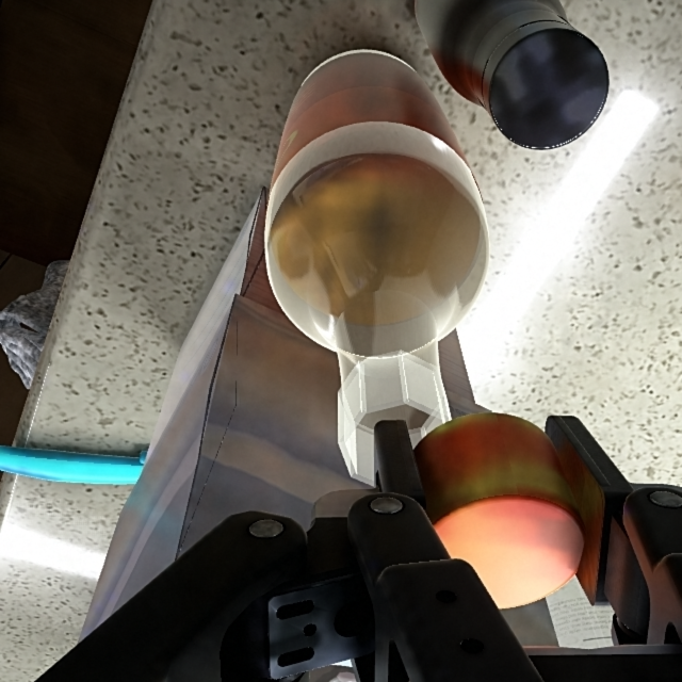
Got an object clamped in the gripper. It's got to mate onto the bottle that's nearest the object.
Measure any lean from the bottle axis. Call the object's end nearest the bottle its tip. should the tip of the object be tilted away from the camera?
yes
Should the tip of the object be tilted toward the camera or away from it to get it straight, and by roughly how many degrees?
Away from the camera, 4°
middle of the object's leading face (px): (480,468)
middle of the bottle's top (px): (398,447)
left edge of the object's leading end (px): (405,479)
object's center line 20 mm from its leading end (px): (498,545)
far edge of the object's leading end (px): (487,519)
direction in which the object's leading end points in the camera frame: [-0.02, -0.57, 0.82]
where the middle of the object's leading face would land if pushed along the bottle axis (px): (474,441)
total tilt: 4°
